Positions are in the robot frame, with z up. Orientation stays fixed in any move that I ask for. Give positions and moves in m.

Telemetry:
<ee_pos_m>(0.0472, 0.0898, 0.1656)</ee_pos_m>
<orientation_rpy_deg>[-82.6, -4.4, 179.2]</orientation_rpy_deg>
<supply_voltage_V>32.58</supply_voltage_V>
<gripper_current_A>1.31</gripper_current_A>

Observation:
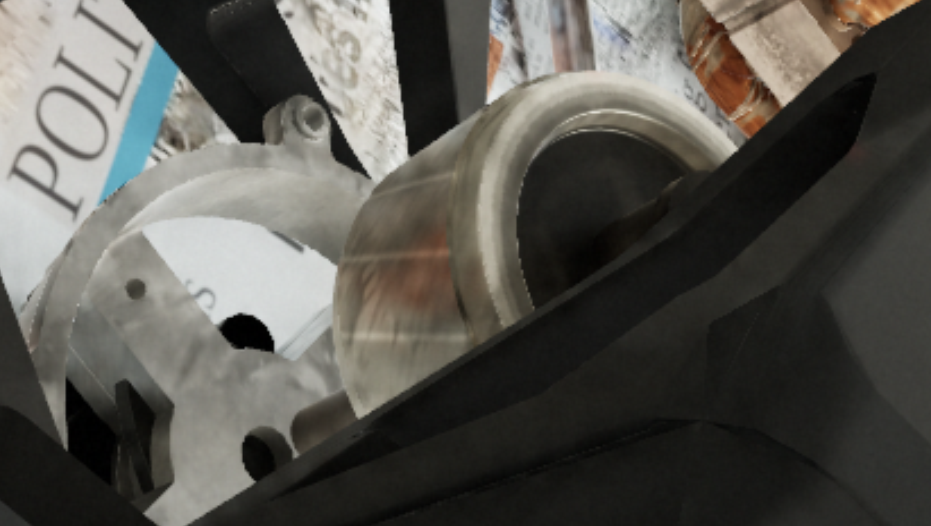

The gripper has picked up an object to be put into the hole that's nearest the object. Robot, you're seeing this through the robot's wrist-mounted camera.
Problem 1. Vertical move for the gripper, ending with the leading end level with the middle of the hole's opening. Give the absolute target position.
(0.0472, 0.0898, 0.1591)

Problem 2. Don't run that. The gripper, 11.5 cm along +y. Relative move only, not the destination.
(0.0000, 0.1150, 0.0000)

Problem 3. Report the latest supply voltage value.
32.58 V
